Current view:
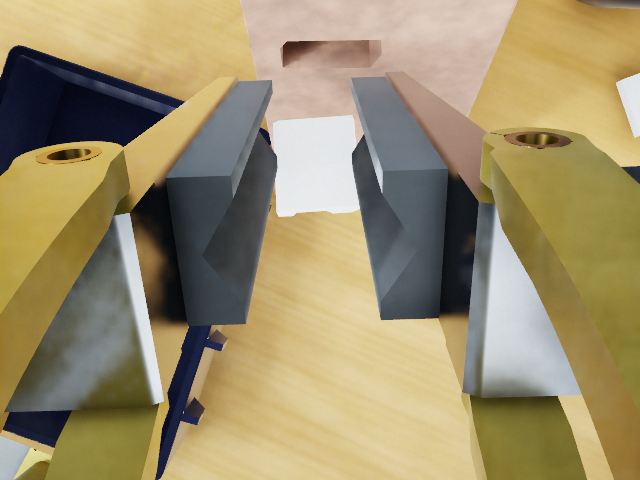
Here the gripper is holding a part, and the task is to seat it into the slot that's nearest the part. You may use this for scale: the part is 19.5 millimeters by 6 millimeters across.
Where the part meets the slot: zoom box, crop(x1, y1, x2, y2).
crop(150, 0, 430, 280)
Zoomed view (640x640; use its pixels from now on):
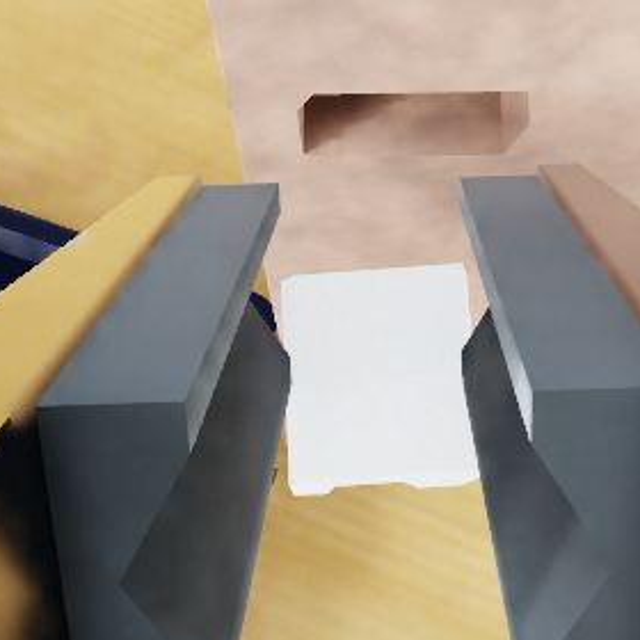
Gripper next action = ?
Swing the part's tail end 3° left and 7° toward the camera, pivoting on its leading end. Move the part 4.3 mm right and 5.7 mm toward the camera. Then guide it straight in.
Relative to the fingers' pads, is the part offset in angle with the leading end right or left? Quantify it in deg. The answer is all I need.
1° left
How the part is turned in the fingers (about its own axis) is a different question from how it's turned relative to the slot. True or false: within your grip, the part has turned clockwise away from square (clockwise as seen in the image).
False
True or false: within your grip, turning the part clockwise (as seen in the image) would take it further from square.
False
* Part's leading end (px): (374, 281)
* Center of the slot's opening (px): (414, 125)
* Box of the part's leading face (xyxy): [282, 264, 466, 296]
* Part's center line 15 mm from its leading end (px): (382, 417)
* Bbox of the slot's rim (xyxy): [298, 90, 529, 157]
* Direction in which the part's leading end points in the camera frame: [-0.06, -0.98, 0.20]
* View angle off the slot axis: 54°
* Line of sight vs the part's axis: 67°
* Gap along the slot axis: 15.2 mm
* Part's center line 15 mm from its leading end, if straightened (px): (374, 411)
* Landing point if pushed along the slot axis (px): (374, 158)
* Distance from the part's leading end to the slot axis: 7.1 mm
